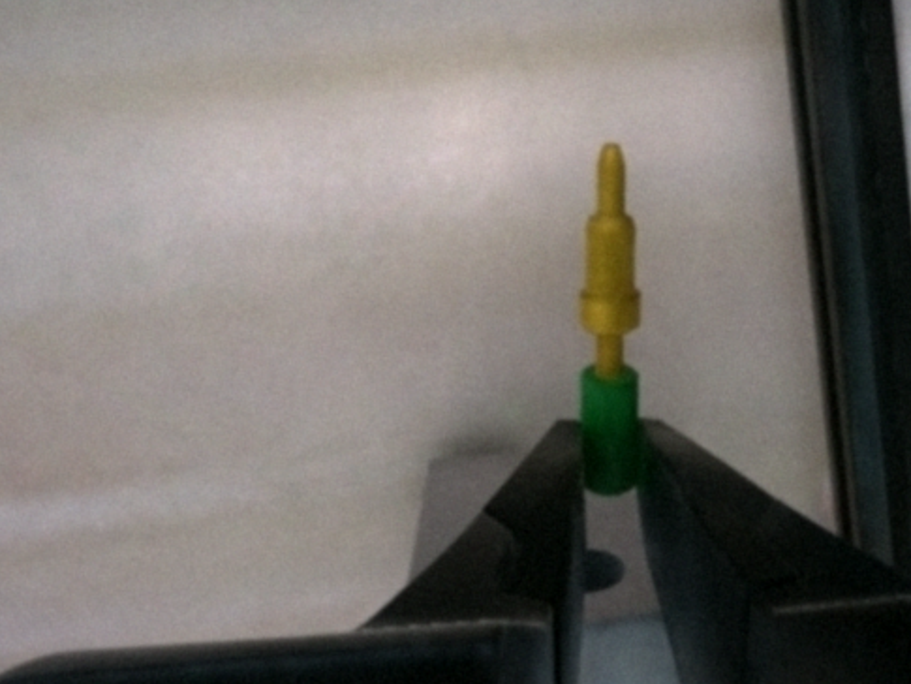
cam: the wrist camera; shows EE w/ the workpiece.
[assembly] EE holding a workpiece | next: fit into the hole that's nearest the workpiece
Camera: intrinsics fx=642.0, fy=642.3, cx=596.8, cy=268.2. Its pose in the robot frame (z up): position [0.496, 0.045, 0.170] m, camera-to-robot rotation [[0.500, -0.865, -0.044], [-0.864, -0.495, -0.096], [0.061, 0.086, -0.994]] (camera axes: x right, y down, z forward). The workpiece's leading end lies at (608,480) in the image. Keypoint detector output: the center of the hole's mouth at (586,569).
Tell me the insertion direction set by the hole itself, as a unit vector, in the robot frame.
[-0.86, -0.51, 0.00]
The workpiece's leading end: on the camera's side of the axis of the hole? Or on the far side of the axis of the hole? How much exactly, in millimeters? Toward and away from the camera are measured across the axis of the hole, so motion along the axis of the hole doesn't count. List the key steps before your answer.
Leading end at (608,480), hole at (586,569)
Gap along the axis ≈ 17.6 mm
Pushed straight in, it lands at (609,580)
Its miss has a component of 11.2 px towards the camera
Scale that way ≈ 3.24 px/mm
Offset = 11.2 / 3.24 = 3.5 mm
=> 3.5 mm to the camera's side
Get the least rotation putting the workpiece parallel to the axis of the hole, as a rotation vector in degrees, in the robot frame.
[-6, 10, 0]
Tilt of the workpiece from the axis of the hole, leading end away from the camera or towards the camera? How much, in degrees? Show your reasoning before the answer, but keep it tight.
If it were straight, the workpiece would be seen about 67° from end-on
It's seen about 55° from end-on
Its rear end leans 67 - 55 = 12° towards the camera, so its leading end points away from the camera
=> 12° away
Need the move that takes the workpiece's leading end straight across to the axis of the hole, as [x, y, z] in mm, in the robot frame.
[-2.0, 3.3, -3.7]
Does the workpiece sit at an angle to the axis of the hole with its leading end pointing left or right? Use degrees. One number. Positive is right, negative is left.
-1
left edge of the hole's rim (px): (546,570)
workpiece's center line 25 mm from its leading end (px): (609,343)
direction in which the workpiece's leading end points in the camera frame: [0.00, 0.96, 0.29]
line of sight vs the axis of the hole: 60°
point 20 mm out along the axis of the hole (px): (584,459)
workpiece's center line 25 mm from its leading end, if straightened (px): (606,334)
